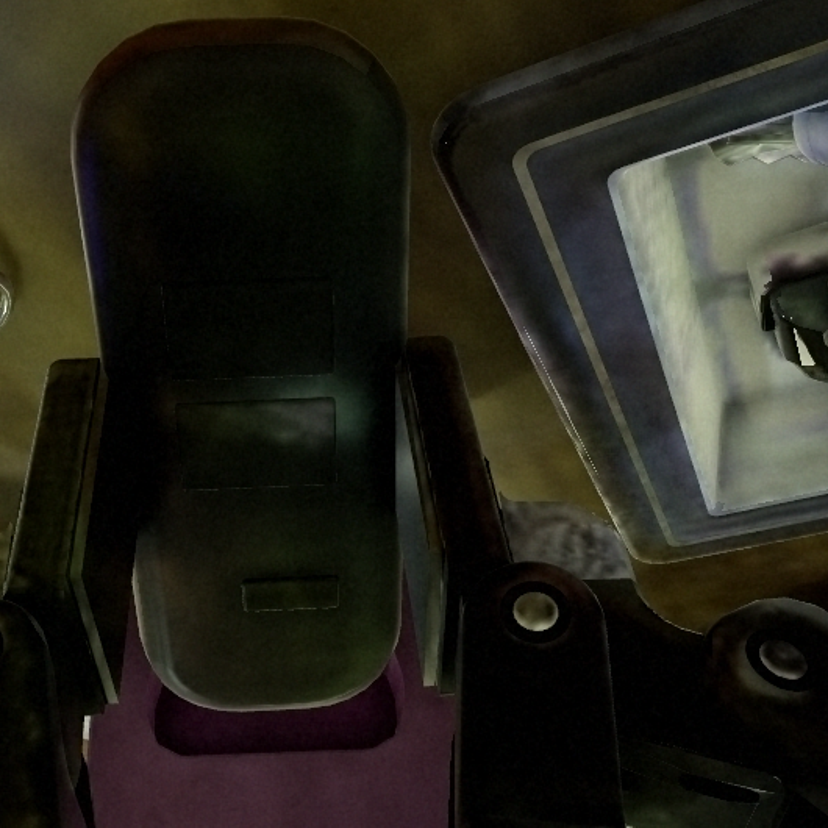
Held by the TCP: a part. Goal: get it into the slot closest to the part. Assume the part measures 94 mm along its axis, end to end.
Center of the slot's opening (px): (276, 693)
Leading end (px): (275, 691)
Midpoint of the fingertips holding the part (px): (258, 402)
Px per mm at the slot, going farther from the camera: 6.2
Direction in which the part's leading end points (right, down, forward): [0.03, 0.88, 0.48]
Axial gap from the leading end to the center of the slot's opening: 16 mm
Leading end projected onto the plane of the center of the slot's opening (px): (275, 721)
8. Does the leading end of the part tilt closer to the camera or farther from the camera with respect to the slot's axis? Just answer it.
Closer
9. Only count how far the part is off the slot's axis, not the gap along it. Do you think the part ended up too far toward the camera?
Yes
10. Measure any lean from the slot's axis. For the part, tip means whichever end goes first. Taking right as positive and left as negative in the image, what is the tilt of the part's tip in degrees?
3°
